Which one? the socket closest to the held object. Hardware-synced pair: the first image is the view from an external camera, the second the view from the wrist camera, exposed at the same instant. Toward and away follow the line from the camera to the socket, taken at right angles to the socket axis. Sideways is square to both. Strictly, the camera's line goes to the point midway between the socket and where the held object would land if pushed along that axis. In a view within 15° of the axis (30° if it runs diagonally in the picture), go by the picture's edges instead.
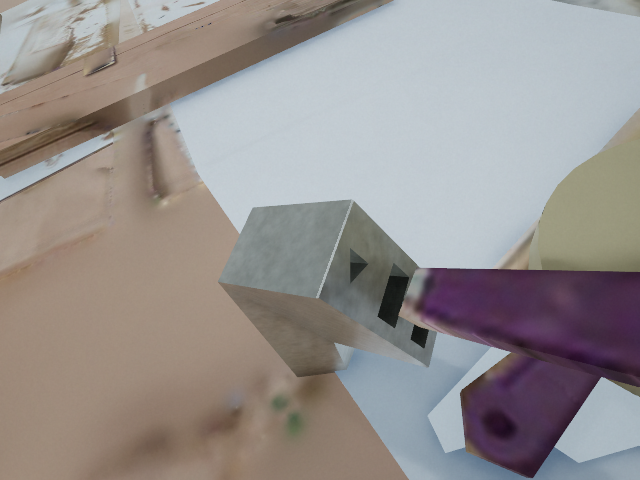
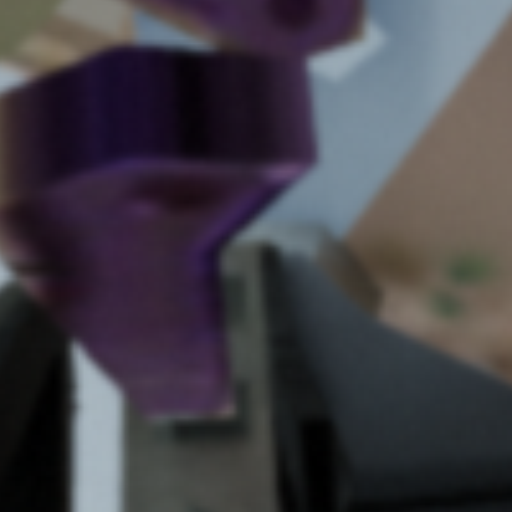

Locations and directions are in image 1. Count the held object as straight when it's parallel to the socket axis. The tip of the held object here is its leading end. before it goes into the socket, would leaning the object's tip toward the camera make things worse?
no

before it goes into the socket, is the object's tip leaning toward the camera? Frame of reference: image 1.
no

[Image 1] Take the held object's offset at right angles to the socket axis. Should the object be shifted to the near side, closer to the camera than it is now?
Yes
